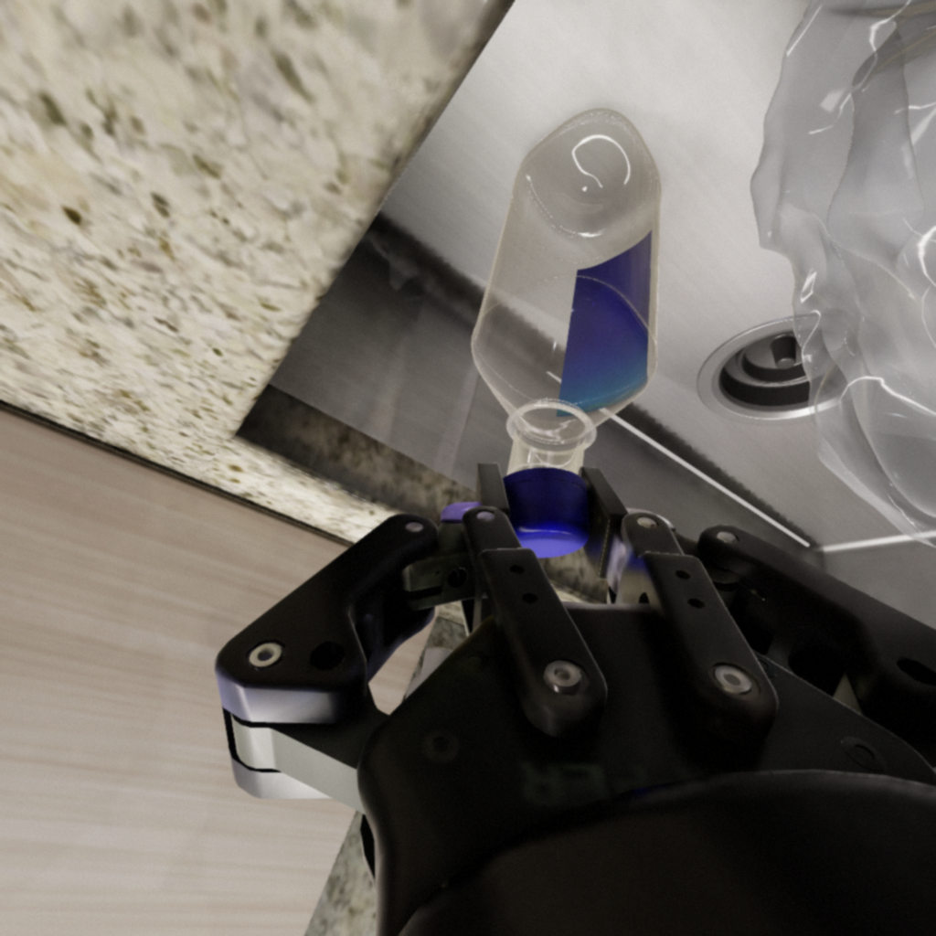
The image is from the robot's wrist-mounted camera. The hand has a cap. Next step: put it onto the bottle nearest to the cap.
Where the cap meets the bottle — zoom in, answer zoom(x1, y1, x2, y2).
zoom(460, 420, 590, 550)
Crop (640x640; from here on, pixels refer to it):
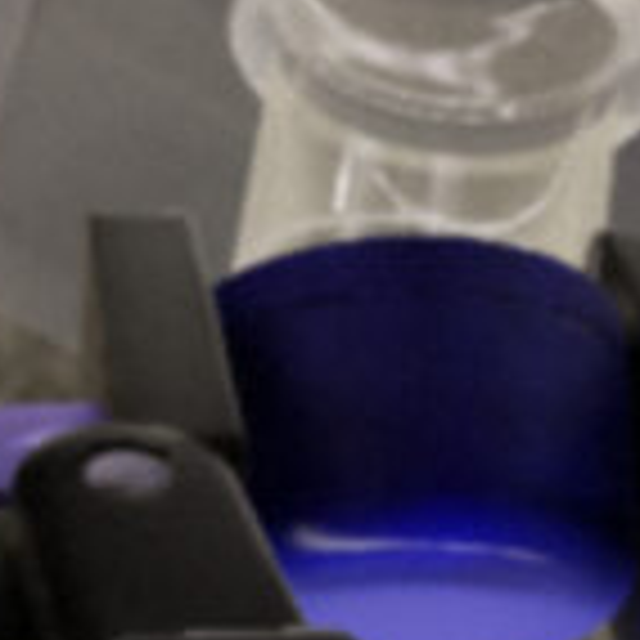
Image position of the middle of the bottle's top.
[411, 301]
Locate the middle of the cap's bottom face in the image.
[394, 339]
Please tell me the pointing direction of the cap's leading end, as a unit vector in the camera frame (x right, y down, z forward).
[0.01, -0.87, 0.49]
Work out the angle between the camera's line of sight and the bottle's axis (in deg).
62°
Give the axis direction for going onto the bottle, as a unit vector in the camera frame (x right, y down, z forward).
[0.20, -0.86, 0.47]
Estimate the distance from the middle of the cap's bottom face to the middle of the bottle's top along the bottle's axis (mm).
4.9 mm
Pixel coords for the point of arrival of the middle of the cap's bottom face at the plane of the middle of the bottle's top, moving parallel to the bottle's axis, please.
[404, 277]
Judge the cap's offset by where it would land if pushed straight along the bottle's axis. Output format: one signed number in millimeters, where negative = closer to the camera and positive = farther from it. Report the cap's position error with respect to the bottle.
-3.3
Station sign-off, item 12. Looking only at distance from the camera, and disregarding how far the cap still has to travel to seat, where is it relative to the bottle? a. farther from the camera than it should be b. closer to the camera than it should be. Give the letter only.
b
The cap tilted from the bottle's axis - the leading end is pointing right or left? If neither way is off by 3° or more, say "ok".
Left
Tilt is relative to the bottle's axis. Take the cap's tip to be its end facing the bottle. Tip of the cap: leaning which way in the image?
Left
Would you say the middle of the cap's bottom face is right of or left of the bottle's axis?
Left
